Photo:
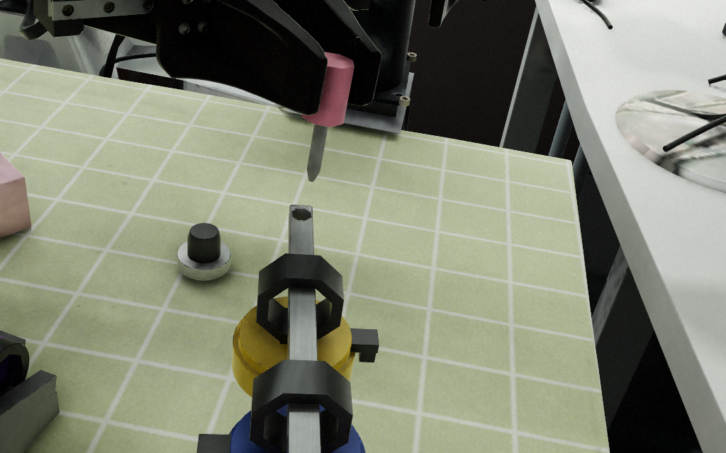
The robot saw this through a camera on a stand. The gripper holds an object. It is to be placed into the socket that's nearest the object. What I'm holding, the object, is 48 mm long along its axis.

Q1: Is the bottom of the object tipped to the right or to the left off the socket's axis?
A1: left
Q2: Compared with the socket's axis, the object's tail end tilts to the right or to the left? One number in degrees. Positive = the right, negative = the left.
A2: +3.5
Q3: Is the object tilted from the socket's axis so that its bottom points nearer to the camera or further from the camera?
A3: nearer
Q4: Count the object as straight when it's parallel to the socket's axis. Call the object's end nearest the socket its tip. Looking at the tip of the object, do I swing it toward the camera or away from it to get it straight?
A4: Away
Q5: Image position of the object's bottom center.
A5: [311, 181]
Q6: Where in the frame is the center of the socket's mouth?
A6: [301, 214]
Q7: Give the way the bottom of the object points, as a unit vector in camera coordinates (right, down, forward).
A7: [-0.19, 0.85, 0.49]
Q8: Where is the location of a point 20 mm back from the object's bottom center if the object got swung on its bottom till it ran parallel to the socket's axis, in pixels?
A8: [316, 134]
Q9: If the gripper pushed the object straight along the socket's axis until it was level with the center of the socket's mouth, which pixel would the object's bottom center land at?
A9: [307, 215]
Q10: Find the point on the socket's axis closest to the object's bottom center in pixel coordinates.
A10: [304, 180]
